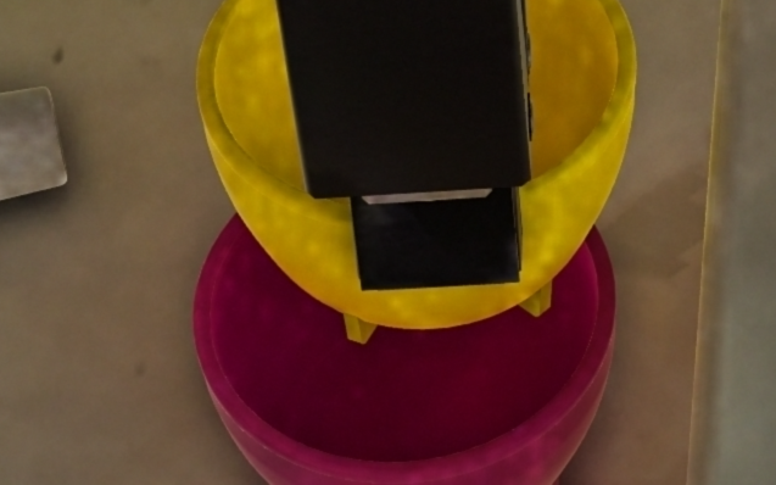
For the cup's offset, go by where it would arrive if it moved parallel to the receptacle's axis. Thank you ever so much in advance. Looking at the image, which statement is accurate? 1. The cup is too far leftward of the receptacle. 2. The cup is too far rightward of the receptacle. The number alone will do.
2
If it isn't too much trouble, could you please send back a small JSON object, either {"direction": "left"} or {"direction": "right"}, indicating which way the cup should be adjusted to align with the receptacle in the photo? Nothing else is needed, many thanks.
{"direction": "left"}
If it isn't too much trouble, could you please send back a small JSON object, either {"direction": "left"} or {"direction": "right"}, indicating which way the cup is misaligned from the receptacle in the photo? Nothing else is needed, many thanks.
{"direction": "right"}
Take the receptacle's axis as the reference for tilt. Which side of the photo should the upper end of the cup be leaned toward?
The left.
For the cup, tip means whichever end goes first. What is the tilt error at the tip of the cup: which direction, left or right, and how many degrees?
Left, 2°
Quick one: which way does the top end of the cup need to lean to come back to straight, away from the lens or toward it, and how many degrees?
Toward the lens, 5°
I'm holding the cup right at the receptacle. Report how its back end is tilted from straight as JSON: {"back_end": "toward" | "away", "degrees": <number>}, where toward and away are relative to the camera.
{"back_end": "away", "degrees": 5}
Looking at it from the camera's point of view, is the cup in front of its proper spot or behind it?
behind
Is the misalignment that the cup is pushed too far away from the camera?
Yes
